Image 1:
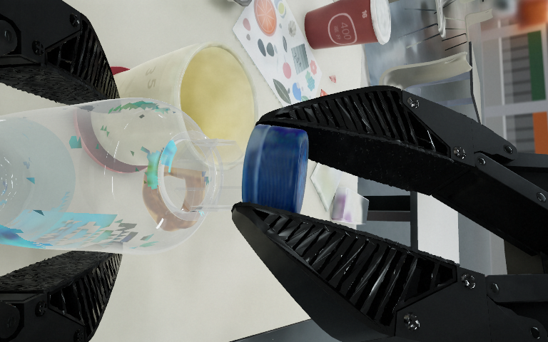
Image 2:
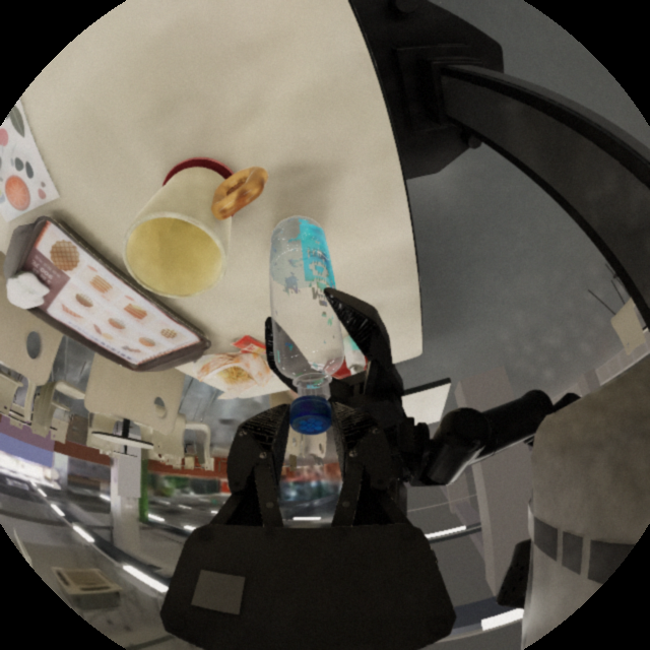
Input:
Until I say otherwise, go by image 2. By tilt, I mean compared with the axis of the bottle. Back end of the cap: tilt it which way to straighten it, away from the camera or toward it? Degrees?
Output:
Away from the camera, 23°
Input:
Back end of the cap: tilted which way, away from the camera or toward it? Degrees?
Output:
Toward the camera, 23°
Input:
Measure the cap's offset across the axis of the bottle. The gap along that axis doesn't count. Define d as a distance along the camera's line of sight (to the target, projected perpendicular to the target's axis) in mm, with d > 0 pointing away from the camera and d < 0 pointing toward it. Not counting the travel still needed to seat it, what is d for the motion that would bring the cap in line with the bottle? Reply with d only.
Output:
3.4
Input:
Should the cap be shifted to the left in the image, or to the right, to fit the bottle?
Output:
It should be shifted to the right.
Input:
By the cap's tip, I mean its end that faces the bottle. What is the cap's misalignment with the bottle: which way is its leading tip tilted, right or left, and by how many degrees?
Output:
Right, 5 degrees
